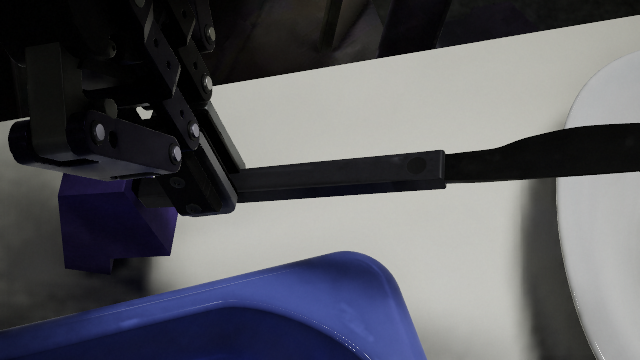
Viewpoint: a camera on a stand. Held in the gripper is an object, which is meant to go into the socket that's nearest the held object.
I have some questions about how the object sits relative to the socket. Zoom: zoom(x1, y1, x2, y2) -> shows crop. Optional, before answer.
zoom(70, 140, 190, 260)
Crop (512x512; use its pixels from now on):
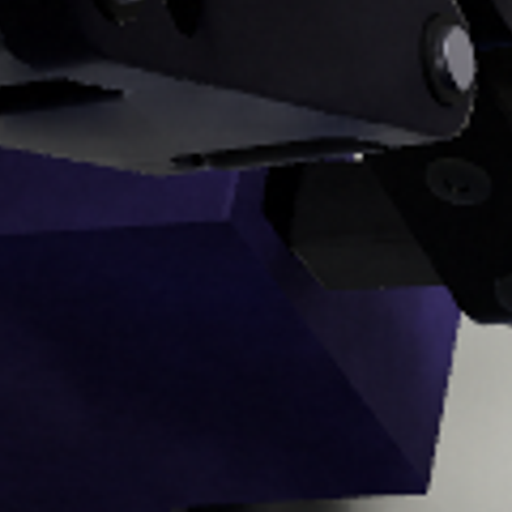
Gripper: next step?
Move the object 0.4 cm toward the top of the picture and 0.3 cm away from the viewer. Then slide it straight in.
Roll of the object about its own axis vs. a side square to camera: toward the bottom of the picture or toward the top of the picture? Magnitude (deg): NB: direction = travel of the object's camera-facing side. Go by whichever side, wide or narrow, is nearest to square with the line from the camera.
up, 32°
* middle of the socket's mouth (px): (293, 186)
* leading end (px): (312, 227)
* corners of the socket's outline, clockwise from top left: (282, 99), (327, 163), (305, 272), (258, 209)
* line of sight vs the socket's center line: 66°
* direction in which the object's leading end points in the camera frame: [-0.96, 0.08, 0.28]
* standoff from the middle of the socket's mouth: 0.3 cm
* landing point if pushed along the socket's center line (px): (279, 229)
